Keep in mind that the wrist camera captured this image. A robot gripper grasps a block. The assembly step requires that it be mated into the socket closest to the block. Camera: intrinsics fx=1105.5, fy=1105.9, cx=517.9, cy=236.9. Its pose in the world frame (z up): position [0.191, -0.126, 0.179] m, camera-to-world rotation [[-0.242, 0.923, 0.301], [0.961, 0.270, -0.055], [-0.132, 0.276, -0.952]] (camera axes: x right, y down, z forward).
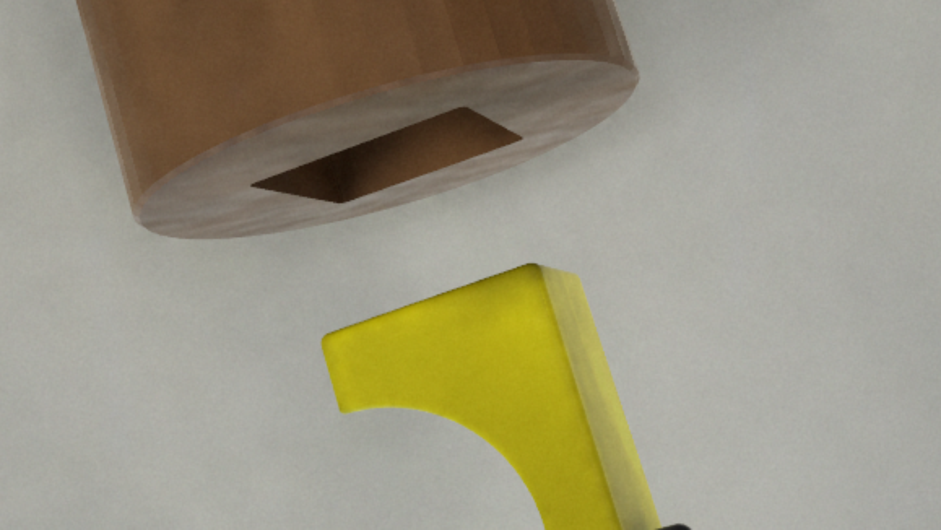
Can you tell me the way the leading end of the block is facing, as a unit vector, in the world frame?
[-0.76, -0.55, -0.35]
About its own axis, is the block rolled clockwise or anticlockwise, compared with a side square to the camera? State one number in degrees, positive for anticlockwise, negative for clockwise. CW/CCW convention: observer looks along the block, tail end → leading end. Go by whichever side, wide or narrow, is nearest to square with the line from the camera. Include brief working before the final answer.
Across its leading end, its midline runs from (358, 333) to (559, 265)
Square to the camera, that would run from (351, 332) to (561, 267)
So it's rolled about 15° anticlockwise
=> 15
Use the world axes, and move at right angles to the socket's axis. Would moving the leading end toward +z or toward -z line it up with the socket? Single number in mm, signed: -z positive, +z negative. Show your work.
Move to the right ≈ -2.6 mm, along [-0.47, 0.84, -0.28]
Move further from the camera ≈ 11.4 mm, along [0.43, -0.06, -0.90]
z: -2.6 × -0.28 + 11.4 × -0.9 = -9.5 mm
=> 9.5
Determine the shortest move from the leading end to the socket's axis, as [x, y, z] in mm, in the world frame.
[6.1, -2.8, -9.5]
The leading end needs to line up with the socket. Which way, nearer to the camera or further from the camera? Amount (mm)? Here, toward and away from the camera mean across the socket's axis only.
11.4 mm further
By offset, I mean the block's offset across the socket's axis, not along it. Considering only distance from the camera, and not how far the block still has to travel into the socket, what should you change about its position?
Move it farther from the camera
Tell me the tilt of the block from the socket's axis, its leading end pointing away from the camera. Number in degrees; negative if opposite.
1
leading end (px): (457, 299)
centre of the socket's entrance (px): (396, 160)
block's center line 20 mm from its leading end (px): (500, 443)
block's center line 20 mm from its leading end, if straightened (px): (499, 443)
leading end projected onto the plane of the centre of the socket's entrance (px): (408, 138)
